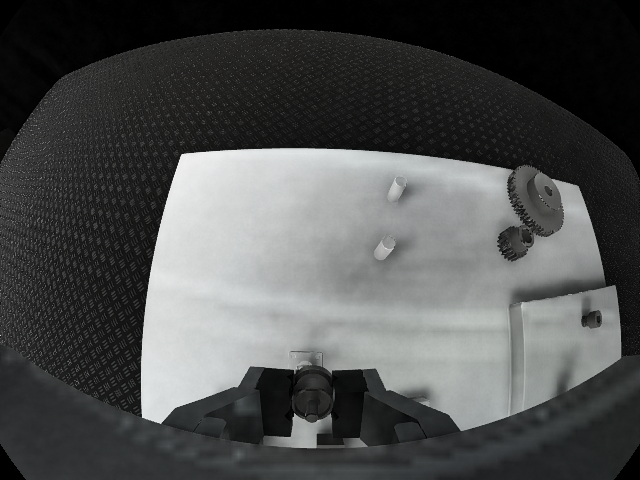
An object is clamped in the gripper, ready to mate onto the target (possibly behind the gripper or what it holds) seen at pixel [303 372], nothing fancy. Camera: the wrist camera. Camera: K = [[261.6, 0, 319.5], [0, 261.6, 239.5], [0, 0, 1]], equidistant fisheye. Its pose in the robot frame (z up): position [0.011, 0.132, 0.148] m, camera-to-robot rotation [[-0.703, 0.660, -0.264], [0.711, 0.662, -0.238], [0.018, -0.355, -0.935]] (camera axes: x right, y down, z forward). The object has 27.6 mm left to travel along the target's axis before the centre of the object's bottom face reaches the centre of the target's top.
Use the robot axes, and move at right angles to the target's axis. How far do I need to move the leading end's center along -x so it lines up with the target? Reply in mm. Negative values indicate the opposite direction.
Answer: -3
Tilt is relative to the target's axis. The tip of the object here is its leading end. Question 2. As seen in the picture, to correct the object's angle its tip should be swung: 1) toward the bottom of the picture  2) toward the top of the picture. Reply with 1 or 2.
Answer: 1
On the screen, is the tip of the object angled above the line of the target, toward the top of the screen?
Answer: Yes
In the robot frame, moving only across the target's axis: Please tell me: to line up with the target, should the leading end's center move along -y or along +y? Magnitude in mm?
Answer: -y, 3 mm
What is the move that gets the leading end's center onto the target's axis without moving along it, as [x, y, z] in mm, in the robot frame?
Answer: [3.4, -2.9, 0.0]
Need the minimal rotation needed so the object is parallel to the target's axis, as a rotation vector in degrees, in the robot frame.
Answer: [13, -15, 0]
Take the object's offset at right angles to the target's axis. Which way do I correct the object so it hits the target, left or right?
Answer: left
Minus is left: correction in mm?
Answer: -4 mm
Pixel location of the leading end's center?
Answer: (313, 382)
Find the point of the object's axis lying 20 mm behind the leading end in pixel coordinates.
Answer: (311, 414)
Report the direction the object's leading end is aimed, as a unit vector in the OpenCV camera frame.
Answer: [0.00, 0.02, 1.00]
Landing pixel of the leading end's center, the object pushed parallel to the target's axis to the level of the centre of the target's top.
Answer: (313, 371)
